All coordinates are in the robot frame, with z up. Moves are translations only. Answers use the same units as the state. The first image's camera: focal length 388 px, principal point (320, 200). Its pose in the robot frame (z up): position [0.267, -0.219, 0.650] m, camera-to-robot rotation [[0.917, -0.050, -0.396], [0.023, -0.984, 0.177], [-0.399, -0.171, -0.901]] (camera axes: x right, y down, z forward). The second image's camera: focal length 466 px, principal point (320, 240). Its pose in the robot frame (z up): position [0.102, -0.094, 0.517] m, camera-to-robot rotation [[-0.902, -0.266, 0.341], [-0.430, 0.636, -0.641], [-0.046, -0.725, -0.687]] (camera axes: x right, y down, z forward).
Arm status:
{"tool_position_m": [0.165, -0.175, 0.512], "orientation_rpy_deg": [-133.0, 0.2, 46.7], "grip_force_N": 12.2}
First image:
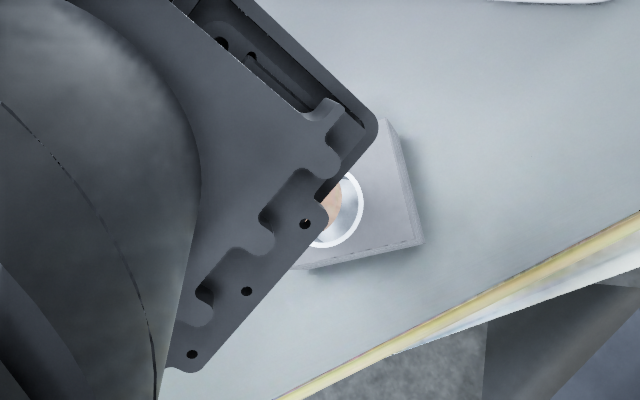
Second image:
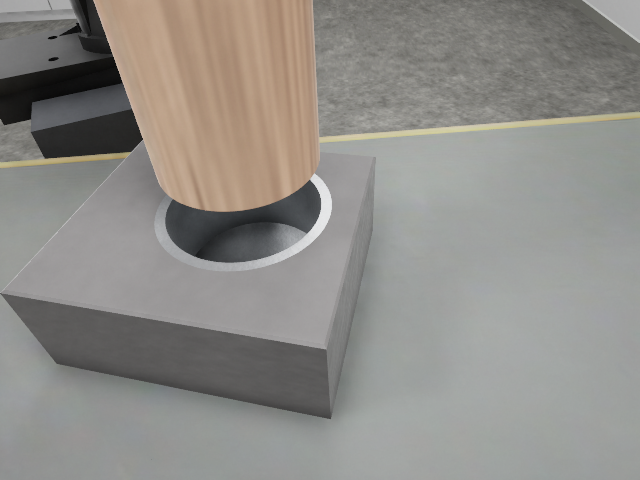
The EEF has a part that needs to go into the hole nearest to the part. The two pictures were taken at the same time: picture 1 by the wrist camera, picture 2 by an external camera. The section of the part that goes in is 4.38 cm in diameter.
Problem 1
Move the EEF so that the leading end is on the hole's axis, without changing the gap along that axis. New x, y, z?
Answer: [0.167, -0.176, 0.512]
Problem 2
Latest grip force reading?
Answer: 12.2 N
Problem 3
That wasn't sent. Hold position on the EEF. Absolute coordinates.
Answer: [0.165, -0.175, 0.512]
